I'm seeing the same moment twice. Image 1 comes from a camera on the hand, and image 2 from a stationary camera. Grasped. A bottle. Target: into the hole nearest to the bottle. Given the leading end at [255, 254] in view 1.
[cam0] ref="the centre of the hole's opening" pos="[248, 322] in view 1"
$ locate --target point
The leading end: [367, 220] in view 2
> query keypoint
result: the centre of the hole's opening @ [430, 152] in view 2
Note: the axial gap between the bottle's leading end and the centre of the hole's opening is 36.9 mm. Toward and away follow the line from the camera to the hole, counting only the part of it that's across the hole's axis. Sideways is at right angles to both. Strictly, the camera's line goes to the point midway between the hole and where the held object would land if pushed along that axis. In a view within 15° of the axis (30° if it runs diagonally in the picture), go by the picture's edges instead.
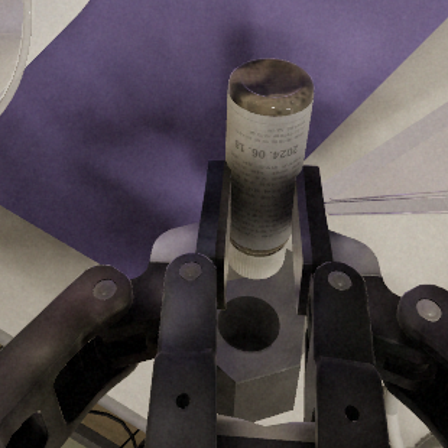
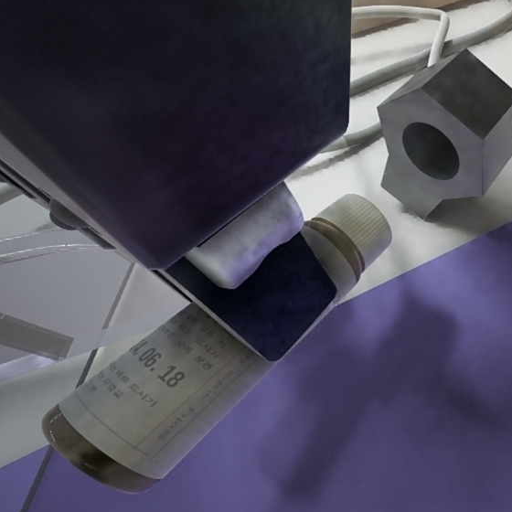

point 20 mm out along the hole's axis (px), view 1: [251, 287]
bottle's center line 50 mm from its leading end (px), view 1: [264, 153]
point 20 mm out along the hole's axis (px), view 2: [398, 186]
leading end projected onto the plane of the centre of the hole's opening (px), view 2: [429, 153]
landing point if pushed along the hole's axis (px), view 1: [249, 321]
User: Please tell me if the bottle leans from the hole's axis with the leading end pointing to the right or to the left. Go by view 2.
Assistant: right
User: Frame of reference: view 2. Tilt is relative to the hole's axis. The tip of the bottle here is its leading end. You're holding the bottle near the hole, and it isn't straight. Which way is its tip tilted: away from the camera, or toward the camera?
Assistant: away
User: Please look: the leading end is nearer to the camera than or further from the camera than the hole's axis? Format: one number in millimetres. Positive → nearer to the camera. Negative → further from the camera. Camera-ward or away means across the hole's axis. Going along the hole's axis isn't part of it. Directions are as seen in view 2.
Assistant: -0.5
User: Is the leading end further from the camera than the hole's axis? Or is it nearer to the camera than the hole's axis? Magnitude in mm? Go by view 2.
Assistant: further, 0.5 mm
